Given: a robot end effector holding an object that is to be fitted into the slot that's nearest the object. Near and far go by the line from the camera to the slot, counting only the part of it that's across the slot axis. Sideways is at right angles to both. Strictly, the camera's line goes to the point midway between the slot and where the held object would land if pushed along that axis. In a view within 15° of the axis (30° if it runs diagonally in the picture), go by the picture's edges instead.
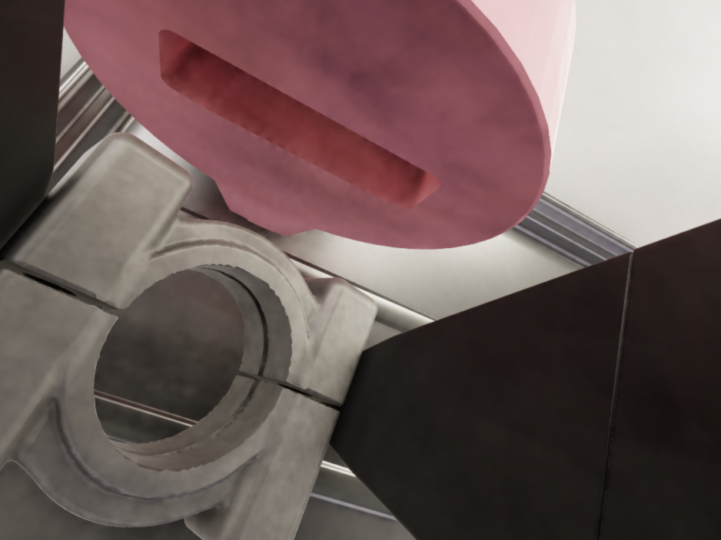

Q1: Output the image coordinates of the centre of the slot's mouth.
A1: [302, 133]
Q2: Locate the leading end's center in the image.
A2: [256, 230]
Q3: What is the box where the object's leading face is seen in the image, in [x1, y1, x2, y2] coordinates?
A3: [92, 121, 384, 297]
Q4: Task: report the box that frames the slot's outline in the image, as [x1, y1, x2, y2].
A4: [157, 23, 446, 212]
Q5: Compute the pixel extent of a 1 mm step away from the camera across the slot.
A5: 2.8
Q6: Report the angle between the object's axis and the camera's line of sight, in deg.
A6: 72.2°
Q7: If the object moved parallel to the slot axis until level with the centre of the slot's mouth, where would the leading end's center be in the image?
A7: [308, 135]
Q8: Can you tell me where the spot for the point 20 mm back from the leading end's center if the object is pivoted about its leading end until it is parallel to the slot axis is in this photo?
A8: [185, 359]
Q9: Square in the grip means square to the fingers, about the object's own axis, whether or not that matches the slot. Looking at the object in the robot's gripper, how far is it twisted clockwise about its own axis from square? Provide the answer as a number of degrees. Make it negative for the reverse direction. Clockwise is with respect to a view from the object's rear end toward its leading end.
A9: 12.9
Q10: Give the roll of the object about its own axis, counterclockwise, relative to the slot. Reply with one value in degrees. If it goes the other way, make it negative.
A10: -23.2
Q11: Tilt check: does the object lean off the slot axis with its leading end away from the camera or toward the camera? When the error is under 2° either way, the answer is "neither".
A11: neither
